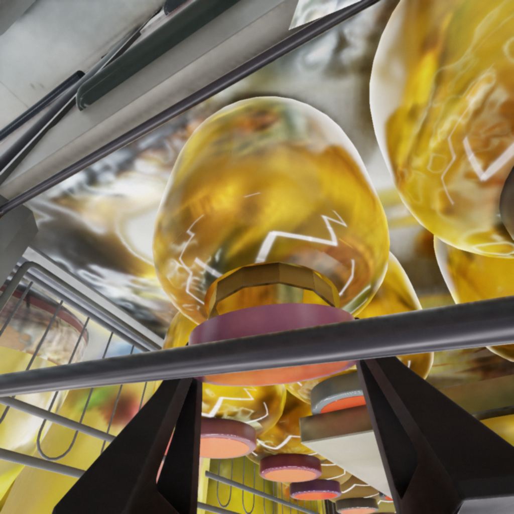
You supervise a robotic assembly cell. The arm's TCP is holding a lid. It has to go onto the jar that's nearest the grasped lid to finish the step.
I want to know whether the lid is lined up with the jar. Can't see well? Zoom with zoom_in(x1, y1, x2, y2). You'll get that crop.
zoom_in(180, 180, 430, 430)
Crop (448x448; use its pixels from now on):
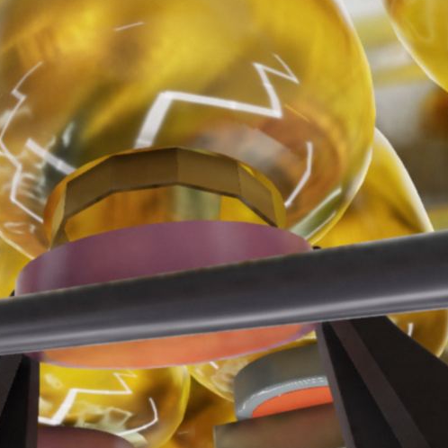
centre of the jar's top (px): (166, 256)
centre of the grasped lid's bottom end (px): (165, 278)
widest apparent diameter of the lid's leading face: 301 px
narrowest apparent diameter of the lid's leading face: 92 px
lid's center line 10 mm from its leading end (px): (170, 319)
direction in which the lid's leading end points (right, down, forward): [-0.09, -0.86, 0.51]
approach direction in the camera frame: [0.00, -0.72, 0.70]
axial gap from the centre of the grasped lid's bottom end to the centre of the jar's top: 12.2 mm
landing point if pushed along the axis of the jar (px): (164, 237)
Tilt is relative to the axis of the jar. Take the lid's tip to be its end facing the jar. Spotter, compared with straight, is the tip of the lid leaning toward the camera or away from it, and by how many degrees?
Toward the camera, 14°
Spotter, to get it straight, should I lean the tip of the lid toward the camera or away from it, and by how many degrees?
Away from the camera, 14°
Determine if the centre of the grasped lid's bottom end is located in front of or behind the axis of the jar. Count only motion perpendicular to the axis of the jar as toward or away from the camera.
in front
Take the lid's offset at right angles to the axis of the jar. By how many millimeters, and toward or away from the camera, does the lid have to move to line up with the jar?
8.8 mm away from the camera.
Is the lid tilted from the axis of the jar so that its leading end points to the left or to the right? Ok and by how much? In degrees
4 degrees left
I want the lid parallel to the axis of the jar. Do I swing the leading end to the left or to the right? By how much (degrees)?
4 degrees right
